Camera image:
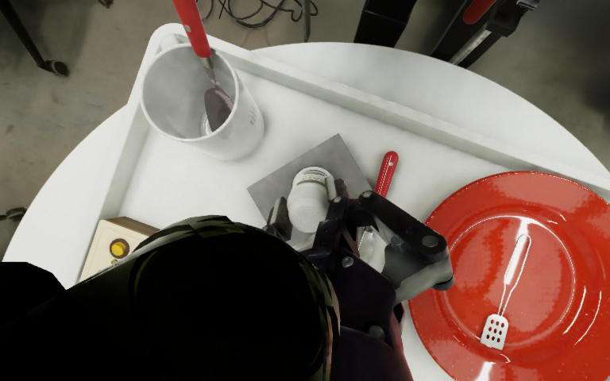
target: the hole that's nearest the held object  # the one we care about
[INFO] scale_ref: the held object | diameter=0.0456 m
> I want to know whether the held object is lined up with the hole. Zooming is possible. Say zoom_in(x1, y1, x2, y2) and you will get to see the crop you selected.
zoom_in(270, 120, 380, 230)
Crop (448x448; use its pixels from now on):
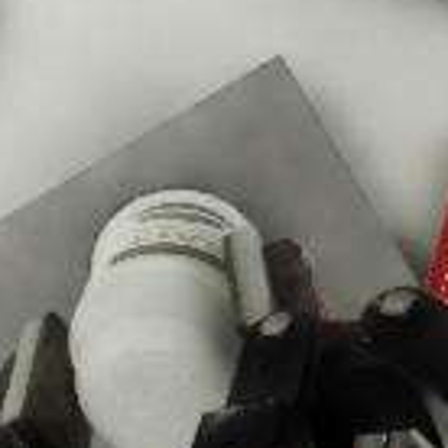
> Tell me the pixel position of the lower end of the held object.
(179, 275)
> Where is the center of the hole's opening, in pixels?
(177, 274)
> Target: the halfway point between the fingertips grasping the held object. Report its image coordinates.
(158, 305)
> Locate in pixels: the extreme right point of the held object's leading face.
(269, 278)
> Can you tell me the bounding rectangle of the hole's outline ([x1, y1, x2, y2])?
[87, 184, 267, 363]
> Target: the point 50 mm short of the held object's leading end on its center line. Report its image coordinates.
(162, 353)
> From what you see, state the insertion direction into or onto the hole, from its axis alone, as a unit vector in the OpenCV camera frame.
[0.03, -0.01, 1.00]
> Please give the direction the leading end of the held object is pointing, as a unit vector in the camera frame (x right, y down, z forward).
[0.11, -0.33, 0.94]
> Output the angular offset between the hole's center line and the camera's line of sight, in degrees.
1°
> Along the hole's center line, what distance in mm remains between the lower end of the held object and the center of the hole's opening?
Hard to tell when looking along the axis: roughly 4 to 28 mm. A look from the side would settle it.
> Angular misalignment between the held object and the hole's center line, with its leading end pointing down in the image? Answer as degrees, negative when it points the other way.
-19
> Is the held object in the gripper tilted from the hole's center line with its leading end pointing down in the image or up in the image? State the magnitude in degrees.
up, 19°
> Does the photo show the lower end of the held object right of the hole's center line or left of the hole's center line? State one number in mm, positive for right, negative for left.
1
